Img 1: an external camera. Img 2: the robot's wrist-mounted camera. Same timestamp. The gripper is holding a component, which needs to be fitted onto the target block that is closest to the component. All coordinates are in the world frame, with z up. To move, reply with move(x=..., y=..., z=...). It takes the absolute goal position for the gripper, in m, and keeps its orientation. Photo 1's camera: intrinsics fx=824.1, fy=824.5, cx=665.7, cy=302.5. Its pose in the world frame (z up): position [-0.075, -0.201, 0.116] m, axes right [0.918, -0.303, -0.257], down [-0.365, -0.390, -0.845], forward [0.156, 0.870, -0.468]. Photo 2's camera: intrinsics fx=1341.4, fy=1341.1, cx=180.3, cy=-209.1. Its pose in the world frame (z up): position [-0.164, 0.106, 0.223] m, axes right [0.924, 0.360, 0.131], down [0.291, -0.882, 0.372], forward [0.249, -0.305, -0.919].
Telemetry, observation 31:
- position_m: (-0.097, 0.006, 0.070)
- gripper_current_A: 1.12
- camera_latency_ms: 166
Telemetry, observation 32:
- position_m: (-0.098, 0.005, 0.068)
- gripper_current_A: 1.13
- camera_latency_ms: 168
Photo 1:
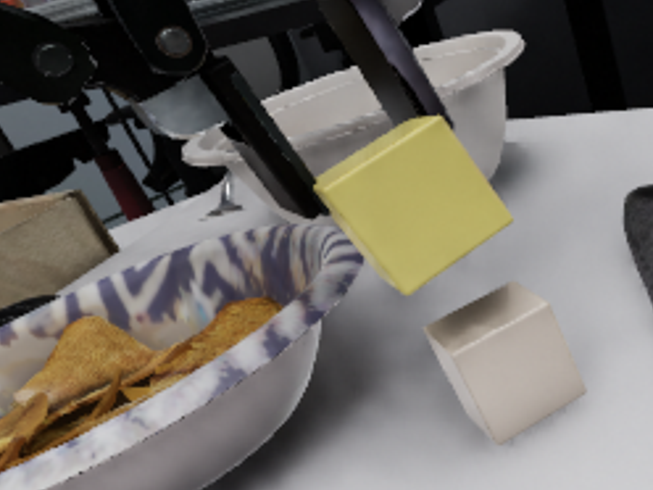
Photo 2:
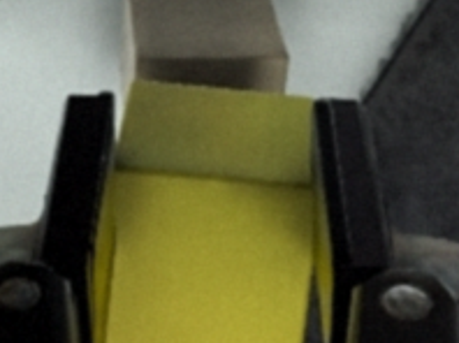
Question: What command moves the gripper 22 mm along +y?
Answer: move(x=-0.098, y=0.027, z=0.068)

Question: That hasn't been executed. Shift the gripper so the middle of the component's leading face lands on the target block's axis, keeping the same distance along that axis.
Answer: move(x=-0.096, y=0.004, z=0.068)

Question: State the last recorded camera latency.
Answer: 168 ms
